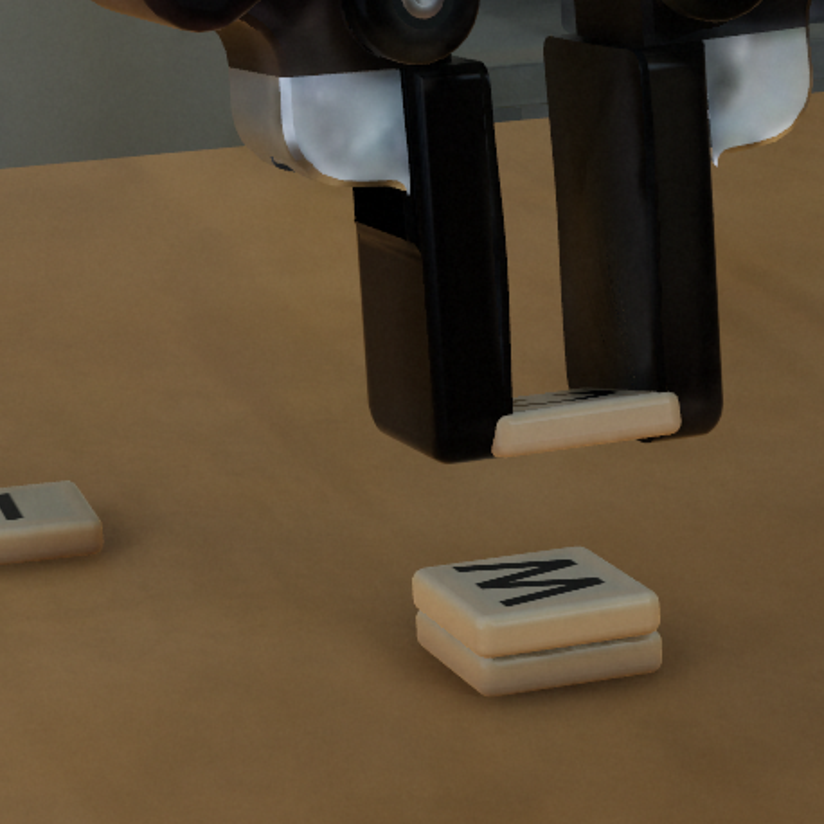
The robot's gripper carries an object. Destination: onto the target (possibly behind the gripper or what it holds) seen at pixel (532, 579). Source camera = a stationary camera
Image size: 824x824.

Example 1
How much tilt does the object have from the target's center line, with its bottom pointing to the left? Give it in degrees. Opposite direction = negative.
-4
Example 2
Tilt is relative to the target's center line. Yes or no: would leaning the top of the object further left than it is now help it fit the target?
no
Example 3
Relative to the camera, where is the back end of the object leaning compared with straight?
Away from the camera
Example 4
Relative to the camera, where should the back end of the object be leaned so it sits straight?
Toward the camera
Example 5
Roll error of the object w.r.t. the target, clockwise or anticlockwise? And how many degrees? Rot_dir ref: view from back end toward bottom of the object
clockwise, 1°
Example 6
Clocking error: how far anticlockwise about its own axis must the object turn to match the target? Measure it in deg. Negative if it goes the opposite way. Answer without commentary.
1
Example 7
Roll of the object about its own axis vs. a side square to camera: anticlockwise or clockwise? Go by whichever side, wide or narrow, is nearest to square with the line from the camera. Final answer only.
anticlockwise
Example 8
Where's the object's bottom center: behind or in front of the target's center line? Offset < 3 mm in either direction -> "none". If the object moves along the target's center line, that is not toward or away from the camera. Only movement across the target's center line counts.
none
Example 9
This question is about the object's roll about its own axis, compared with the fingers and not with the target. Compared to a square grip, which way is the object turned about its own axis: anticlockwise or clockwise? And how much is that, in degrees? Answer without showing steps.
clockwise, 1°
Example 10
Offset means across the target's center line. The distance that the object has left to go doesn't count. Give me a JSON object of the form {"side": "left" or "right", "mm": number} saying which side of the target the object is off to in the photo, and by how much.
{"side": "right", "mm": 2.9}
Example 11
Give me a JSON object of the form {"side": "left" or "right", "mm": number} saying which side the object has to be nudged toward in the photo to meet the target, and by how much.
{"side": "left", "mm": 2.9}
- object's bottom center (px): (557, 441)
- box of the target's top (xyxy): [407, 541, 664, 620]
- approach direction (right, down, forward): [0.07, 0.98, 0.19]
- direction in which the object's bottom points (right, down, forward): [0.12, 0.99, 0.01]
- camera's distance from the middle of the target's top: 32.2 cm
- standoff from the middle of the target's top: 13.4 mm
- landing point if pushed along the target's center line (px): (563, 575)
